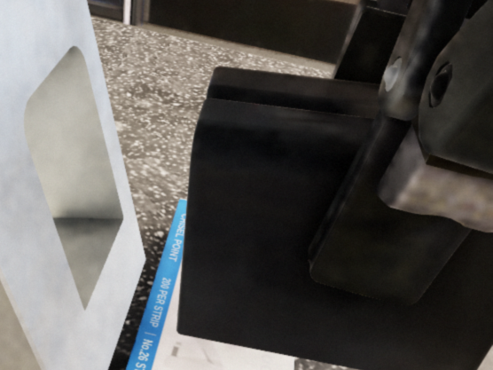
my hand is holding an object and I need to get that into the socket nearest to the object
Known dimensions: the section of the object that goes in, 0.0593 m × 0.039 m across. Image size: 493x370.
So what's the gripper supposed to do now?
Swing the object's tail end 8° up in the image and 6° towards the camera, pivoting on its leading end. Shift the object 5.4 mm up in the image and 1.9 mm towards the camera. Then guide it straight in.

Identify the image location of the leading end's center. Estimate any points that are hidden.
x=193, y=198

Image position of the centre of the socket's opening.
x=82, y=177

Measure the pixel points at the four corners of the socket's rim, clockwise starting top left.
x=79, y=37, x=124, y=218, x=84, y=311, x=15, y=111

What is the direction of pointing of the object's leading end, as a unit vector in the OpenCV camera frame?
[-0.98, -0.15, 0.16]

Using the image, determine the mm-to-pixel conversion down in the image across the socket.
3.8

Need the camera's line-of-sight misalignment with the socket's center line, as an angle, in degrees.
67°

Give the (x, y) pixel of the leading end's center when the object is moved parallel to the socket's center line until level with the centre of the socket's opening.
x=85, y=197

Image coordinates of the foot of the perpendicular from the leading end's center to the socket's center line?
x=192, y=176
